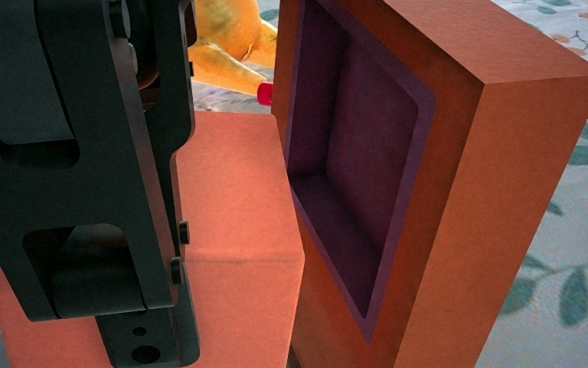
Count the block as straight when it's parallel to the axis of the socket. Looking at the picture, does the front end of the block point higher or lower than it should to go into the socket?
lower

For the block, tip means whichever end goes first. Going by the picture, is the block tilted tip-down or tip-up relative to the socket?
tip-down

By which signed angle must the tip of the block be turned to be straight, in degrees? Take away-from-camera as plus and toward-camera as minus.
+8°

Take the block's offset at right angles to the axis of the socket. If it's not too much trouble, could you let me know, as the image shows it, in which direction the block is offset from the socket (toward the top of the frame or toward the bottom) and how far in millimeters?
Toward the bottom of the frame, 32.1 mm

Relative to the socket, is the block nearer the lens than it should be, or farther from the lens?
Farther
